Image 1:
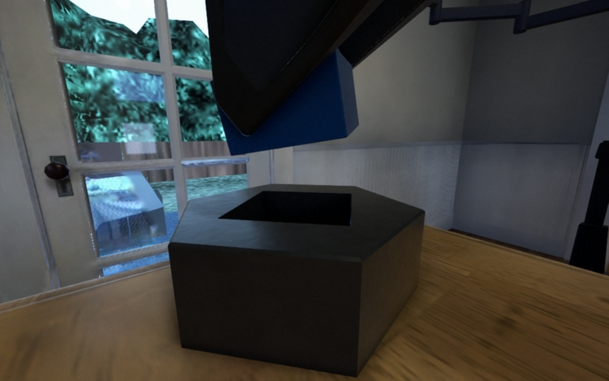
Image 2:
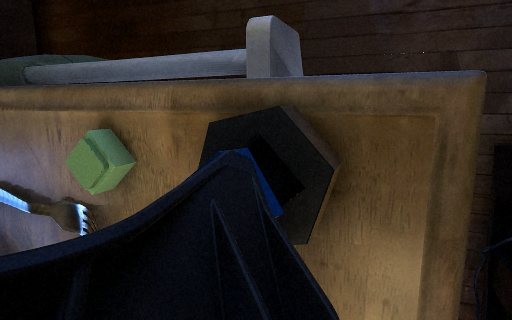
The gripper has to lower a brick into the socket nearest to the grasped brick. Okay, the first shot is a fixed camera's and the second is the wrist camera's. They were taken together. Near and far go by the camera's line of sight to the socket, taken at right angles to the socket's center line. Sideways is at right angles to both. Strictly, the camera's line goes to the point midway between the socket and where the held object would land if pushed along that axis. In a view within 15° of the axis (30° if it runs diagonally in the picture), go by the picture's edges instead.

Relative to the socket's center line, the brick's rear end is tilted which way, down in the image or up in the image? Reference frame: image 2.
Up
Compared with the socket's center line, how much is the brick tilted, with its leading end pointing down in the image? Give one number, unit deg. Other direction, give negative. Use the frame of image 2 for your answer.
8
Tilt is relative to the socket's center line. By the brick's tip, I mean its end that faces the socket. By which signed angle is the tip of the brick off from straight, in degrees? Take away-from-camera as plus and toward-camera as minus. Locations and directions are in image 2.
-8°
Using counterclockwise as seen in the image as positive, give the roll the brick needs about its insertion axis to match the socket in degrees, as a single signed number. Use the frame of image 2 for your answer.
7
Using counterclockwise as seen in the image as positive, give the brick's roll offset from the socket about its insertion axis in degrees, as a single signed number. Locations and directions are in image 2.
-7
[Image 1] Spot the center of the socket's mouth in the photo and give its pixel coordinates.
(296,203)
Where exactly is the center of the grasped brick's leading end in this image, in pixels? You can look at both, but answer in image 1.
(302,138)
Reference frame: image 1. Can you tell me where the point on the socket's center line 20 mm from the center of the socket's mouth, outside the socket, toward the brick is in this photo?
(295,142)
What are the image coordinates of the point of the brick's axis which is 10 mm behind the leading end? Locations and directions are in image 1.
(296,105)
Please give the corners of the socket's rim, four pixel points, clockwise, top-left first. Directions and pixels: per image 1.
(217,218), (263,190), (351,193), (351,226)
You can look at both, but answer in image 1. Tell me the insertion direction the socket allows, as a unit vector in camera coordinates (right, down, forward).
[0.01, 0.98, 0.21]
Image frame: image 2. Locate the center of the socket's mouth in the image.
(256,181)
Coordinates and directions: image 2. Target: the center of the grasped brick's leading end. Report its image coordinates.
(240,196)
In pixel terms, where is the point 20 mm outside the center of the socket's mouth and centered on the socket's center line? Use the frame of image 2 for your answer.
(239,191)
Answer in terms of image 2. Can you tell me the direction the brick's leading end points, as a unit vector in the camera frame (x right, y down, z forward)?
[0.56, -0.10, 0.82]
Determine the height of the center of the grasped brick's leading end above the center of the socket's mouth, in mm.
21.2 mm
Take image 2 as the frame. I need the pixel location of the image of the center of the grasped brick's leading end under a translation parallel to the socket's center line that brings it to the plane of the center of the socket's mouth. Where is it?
(258,185)
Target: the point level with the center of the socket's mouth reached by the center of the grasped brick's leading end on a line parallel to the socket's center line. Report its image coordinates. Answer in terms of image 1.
(303,204)
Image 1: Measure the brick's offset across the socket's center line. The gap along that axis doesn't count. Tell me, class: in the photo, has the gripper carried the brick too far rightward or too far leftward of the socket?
It has carried it too far rightward.
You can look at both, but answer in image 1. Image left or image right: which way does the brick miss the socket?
Image right
